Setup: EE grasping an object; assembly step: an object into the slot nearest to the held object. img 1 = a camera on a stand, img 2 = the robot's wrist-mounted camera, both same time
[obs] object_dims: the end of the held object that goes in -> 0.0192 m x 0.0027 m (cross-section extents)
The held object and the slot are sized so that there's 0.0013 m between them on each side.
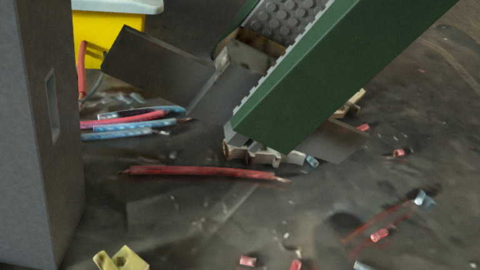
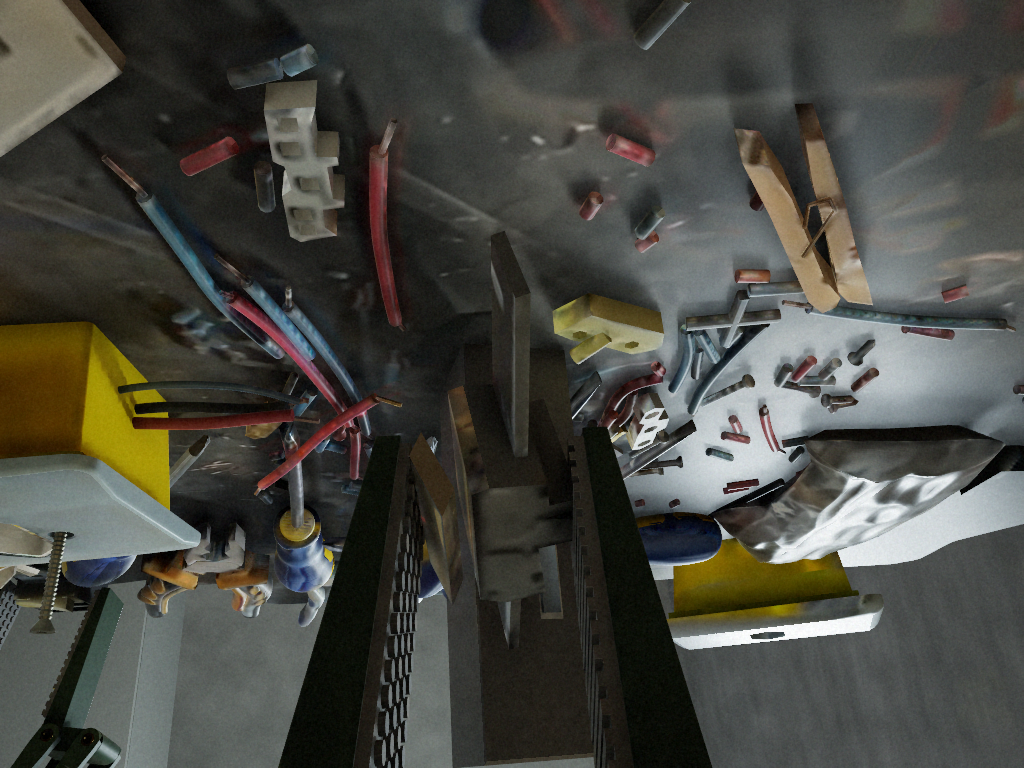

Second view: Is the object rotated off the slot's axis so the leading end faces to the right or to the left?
right
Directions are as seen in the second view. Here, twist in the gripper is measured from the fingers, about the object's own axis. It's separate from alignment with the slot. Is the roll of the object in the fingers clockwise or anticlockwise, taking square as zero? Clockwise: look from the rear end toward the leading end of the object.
anticlockwise
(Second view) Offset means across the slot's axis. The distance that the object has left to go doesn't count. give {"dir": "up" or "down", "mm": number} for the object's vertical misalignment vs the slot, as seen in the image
{"dir": "down", "mm": 14.4}
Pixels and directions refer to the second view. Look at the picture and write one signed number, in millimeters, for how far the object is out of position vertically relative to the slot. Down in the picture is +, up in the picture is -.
+14.4 mm
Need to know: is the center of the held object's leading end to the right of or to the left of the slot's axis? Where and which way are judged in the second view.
left
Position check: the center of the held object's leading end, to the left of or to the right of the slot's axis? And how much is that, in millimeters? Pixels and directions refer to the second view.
15.0 mm left
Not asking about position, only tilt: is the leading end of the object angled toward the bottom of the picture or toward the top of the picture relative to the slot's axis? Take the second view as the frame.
down
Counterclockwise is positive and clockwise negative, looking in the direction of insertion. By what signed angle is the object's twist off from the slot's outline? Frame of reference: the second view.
+5°
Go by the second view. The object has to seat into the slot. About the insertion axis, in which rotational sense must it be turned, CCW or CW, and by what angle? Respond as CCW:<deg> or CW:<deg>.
CW:5
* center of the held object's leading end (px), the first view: (111, 48)
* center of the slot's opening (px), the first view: (53, 108)
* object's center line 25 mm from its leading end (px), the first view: (185, 78)
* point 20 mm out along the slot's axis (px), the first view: (121, 120)
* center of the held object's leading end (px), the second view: (505, 614)
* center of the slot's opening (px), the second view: (547, 570)
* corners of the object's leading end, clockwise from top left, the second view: (492, 583), (501, 581), (518, 648), (508, 650)
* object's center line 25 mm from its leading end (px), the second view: (504, 550)
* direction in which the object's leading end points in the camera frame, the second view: [0.01, 0.75, 0.66]
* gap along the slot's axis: 12.4 mm
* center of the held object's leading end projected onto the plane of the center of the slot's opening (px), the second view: (492, 623)
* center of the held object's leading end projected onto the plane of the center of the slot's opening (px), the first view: (69, 40)
